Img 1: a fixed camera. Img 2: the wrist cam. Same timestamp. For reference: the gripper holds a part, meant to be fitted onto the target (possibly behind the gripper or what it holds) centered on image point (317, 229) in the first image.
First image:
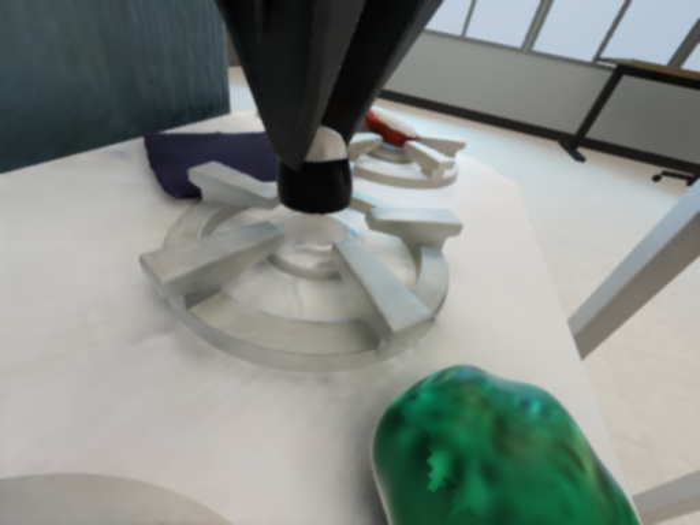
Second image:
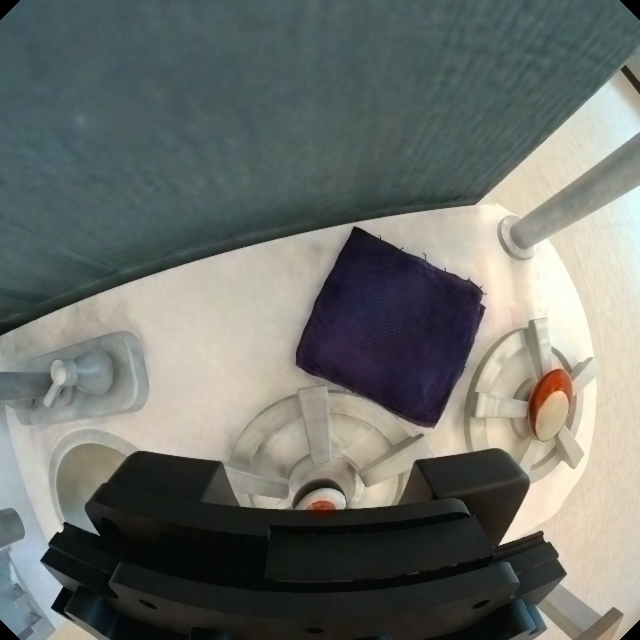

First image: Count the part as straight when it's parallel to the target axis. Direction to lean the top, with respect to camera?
Toward the camera.
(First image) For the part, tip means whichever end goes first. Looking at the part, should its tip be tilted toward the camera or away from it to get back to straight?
away
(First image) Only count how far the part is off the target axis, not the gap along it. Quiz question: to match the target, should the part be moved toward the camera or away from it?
Away from it
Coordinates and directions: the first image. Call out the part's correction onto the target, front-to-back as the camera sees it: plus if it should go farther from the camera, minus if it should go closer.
+5 mm
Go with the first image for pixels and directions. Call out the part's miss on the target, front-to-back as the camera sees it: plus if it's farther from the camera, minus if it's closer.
-5 mm
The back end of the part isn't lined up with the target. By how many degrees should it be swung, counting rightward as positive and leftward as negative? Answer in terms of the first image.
+6°
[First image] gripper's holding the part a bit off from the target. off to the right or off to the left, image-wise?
to the left
